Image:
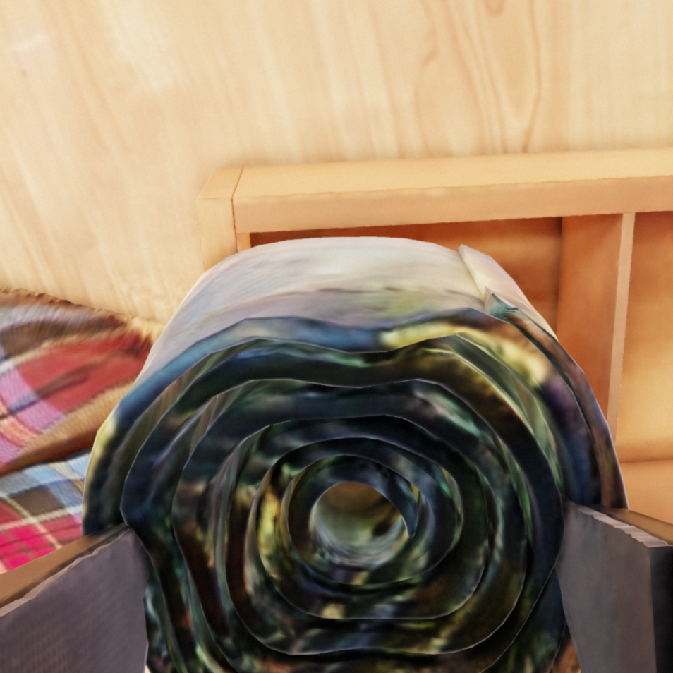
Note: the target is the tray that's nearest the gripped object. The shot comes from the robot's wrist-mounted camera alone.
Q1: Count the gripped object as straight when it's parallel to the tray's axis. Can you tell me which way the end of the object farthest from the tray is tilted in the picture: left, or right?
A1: Left

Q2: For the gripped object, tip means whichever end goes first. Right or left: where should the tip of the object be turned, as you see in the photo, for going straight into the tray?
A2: left
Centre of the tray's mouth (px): [434, 405]
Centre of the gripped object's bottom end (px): [357, 416]
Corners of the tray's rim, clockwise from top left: [233, 231], [625, 211], [598, 547], [269, 574]
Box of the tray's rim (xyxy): [233, 211, 625, 574]
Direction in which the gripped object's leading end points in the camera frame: [-0.04, -0.42, 0.91]
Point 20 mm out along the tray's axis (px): [449, 442]
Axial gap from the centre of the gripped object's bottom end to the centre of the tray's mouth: 4 mm
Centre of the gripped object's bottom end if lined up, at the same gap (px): [437, 411]
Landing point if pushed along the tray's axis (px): [356, 410]
